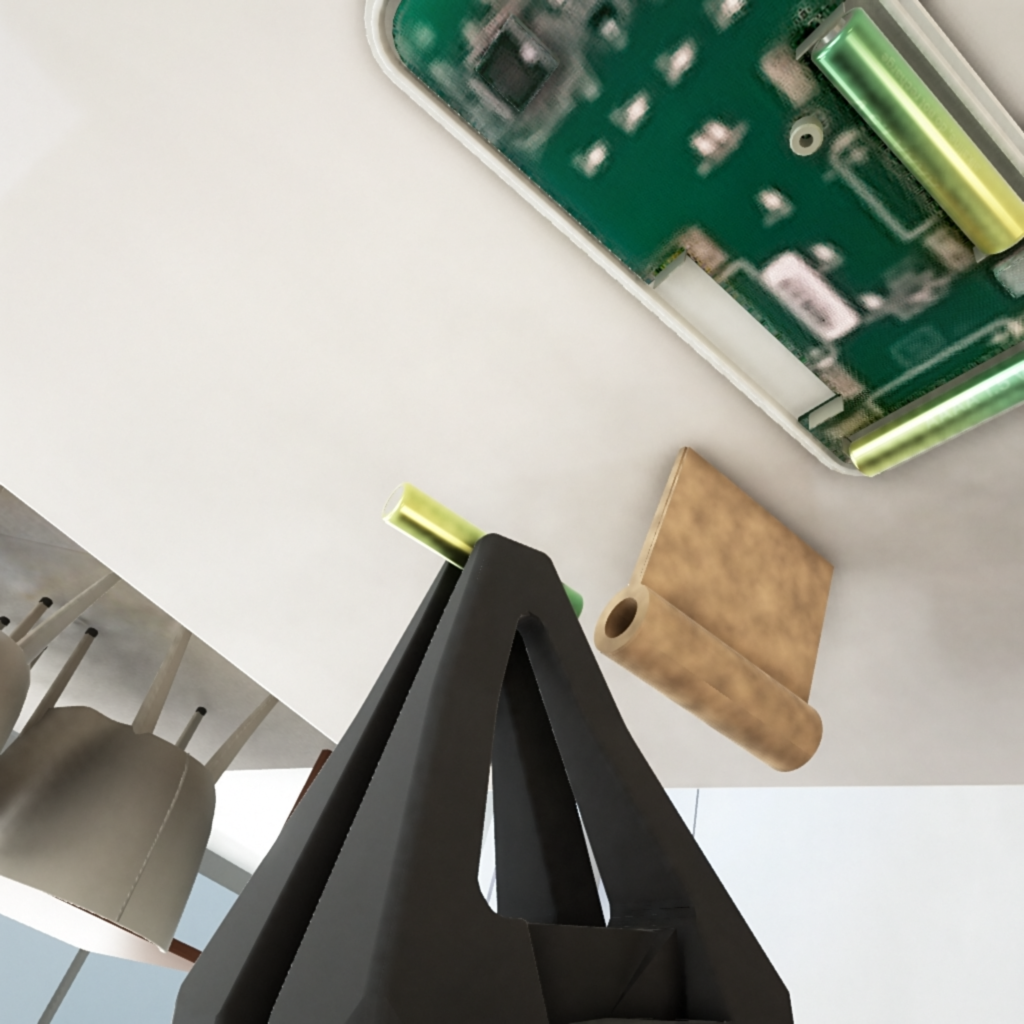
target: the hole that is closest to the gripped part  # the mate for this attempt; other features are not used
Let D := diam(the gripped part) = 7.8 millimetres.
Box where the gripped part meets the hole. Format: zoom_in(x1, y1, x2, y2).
zoom_in(550, 560, 690, 700)
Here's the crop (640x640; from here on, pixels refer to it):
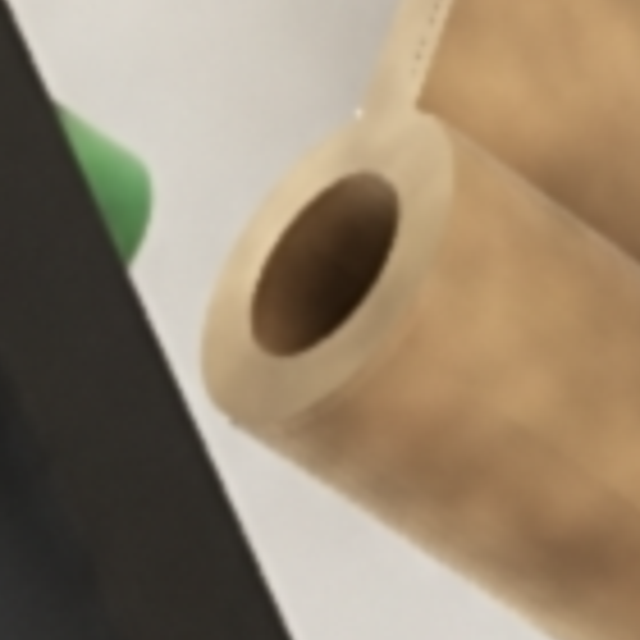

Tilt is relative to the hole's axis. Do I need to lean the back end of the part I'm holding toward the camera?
No.

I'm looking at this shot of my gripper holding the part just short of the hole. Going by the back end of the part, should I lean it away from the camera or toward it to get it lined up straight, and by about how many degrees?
Away from the camera, 6°

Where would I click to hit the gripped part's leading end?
(108, 247)

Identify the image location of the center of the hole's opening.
(323, 263)

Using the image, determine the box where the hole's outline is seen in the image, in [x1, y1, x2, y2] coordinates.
[250, 171, 399, 357]

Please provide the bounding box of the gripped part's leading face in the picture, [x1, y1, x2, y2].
[44, 163, 175, 332]

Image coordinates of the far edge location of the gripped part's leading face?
(68, 218)

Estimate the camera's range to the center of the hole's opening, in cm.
15.0 cm

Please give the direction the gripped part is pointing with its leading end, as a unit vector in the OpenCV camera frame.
[0.76, 0.51, 0.41]

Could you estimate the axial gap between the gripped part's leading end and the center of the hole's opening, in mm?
9 mm

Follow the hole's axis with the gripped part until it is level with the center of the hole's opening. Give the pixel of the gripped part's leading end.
(266, 355)

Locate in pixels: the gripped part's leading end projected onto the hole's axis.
(167, 153)
